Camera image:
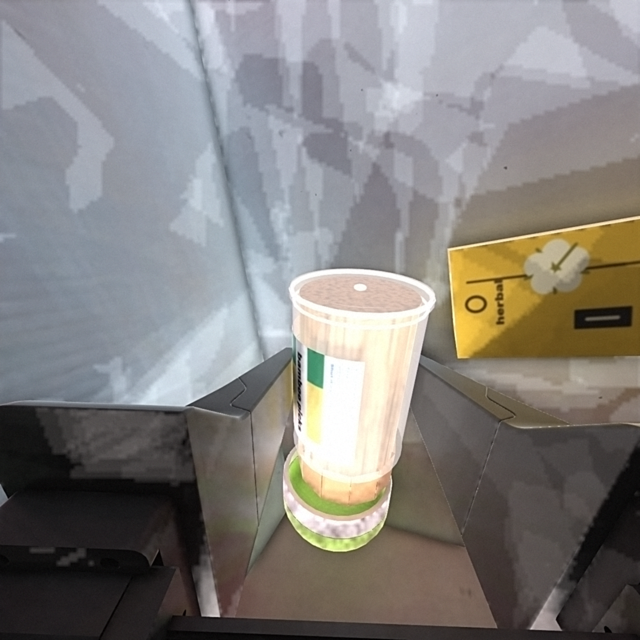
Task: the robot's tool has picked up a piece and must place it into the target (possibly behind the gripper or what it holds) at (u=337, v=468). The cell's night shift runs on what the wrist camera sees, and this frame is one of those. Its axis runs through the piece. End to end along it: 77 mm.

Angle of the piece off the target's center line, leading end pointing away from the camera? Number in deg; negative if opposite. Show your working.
Leading end at x=344, y=458
50 mm back along its center line: x=353, y=359
If it were straight, that would be at x=354, y=350
The difference has a component of 7.3 px closer to the camera
At about 1.12 px/mm, that's 7.3 / 1.12 = 6.5 mm
Its rear end leans asin(6.5 / 50) = 7° that way, so its leading end points farther from the camera
So: +7

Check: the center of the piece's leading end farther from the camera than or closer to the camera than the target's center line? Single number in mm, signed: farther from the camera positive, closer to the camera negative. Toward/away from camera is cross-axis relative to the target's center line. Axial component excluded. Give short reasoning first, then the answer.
Leading end at x=344, y=458, target at x=337, y=468
Gap along the axis ≈ 3.0 mm
Pushed straight in, it lands at x=344, y=464
Its miss has a component of 5.4 px farther from the camera
Scale that way ≈ 1.87 px/mm
Offset = 5.4 / 1.87 = 2.9 mm
So: +2.9

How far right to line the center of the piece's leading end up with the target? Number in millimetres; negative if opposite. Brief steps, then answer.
Leading end at x=344, y=458, target at x=337, y=468
Gap along the axis ≈ 3.0 mm
Pushed straight in, it lands at x=344, y=464
Its miss has a component of 6.2 px right
Scale that way ≈ 2.37 px/mm
Offset = 6.2 / 2.37 = 2.6 mm
So: -2.6

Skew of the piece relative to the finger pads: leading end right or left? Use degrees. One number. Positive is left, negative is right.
0

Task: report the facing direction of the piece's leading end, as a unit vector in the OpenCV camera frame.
[-0.03, 0.91, 0.41]

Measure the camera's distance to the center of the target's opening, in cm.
13.0 cm

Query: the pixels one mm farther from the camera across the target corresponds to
1.9
